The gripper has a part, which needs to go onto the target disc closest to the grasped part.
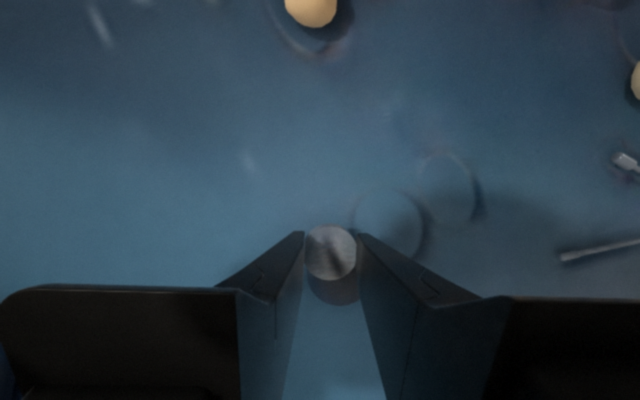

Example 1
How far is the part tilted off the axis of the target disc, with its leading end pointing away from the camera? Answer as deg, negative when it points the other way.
-2
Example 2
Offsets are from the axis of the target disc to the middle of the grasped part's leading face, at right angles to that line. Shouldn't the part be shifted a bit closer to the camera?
No
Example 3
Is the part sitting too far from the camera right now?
No
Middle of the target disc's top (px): (340, 273)
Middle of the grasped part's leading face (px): (329, 249)
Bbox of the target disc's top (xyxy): [306, 241, 373, 305]
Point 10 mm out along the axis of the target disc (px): (342, 281)
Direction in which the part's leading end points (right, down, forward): [-0.04, -0.12, 0.99]
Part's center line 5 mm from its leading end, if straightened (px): (329, 252)
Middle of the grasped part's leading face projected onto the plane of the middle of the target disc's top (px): (326, 238)
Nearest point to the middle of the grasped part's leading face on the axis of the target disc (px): (345, 290)
